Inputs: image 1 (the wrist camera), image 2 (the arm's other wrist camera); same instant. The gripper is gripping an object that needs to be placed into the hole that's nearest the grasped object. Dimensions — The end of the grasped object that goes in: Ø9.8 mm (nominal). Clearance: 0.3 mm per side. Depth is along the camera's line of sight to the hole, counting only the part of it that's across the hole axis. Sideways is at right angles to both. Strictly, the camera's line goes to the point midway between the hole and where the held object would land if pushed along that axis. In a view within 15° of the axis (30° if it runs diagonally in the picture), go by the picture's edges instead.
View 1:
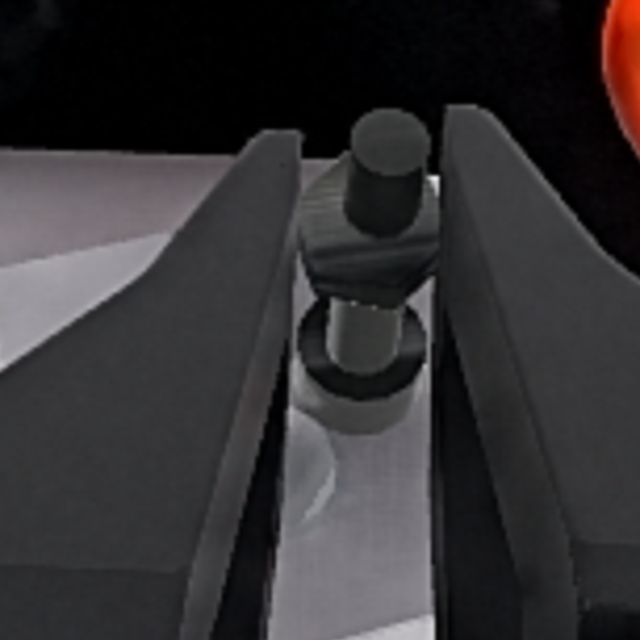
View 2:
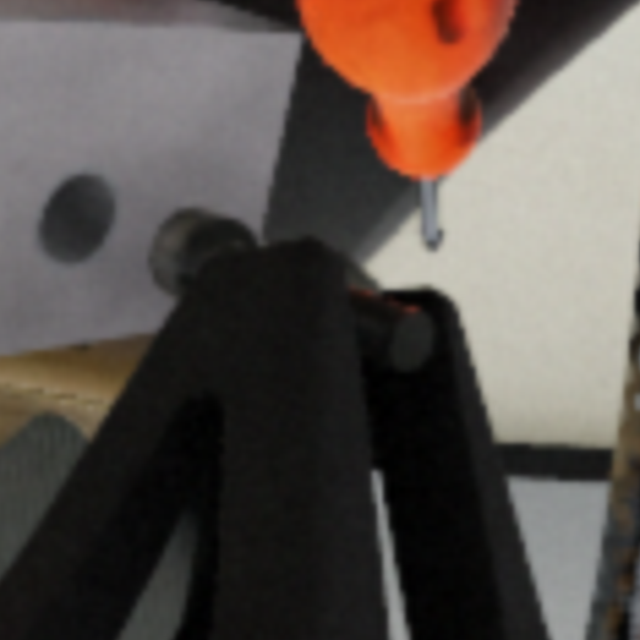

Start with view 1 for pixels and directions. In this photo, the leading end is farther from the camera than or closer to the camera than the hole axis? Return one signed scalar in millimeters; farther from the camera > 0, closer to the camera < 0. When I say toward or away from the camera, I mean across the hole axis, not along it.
3.2
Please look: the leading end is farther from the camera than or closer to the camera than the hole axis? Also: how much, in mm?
farther, 3.2 mm
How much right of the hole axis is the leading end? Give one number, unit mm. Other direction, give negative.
2.6
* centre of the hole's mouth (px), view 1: (272, 463)
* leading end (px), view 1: (356, 382)
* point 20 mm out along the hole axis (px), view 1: (334, 351)
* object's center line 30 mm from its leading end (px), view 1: (386, 163)
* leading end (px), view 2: (184, 251)
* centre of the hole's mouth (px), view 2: (78, 219)
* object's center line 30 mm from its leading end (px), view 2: (390, 332)
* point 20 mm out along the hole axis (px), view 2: (211, 285)
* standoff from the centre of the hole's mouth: 12.0 mm
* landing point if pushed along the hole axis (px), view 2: (107, 214)
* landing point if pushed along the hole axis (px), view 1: (318, 448)
